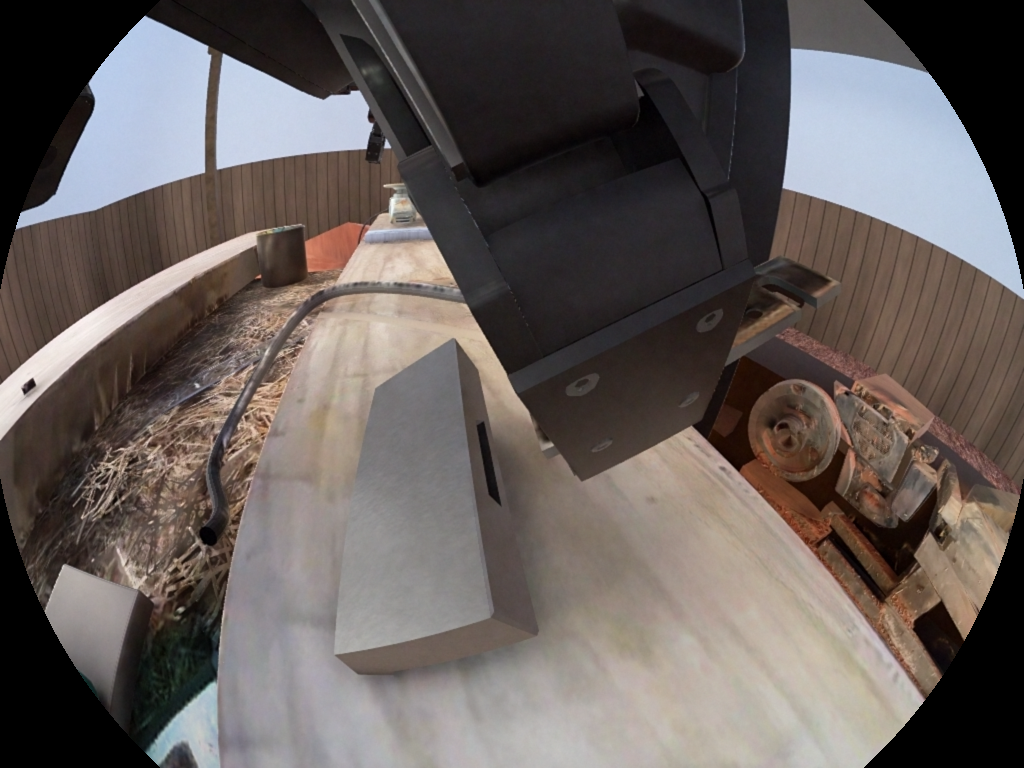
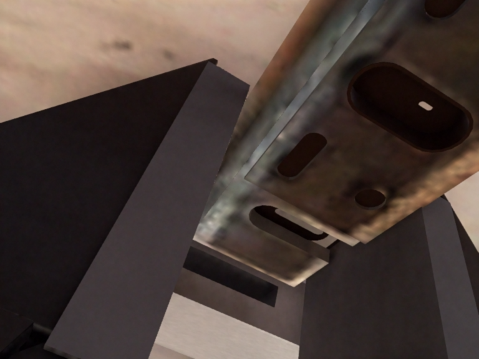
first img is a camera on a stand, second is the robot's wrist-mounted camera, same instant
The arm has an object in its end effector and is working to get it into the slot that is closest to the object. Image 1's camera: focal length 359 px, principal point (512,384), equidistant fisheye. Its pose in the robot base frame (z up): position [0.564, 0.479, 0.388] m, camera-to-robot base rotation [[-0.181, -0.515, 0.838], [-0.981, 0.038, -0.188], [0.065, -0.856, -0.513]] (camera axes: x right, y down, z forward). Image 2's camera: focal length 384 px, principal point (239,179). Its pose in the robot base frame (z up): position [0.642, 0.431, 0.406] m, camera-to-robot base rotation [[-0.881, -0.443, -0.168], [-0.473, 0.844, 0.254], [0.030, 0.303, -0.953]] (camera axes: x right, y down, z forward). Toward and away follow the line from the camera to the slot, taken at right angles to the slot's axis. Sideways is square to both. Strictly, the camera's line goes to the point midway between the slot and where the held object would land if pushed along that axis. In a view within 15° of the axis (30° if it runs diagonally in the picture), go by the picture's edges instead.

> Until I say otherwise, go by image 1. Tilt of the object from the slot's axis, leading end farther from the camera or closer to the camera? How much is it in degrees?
closer, 1°
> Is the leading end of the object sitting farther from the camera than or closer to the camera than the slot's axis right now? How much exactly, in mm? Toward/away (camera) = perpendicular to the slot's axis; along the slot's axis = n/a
closer, 0.3 mm
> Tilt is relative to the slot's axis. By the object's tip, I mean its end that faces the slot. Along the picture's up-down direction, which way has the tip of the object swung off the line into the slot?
Upward
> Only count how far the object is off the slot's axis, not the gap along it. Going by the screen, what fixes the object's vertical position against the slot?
Bring it lower
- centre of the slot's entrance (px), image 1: (486,453)
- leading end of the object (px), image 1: (530,414)
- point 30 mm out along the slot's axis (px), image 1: (604,386)
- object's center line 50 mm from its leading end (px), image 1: (721,314)
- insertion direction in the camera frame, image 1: [-0.86, 0.50, 0.12]
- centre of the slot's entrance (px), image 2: (218,270)
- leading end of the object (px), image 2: (234,252)
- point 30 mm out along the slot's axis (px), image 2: (290,199)
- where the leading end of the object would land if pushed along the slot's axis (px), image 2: (209,277)
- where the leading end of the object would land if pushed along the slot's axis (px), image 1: (480,442)
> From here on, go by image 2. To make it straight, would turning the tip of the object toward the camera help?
No
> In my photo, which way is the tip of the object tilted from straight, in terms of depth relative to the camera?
Toward the camera
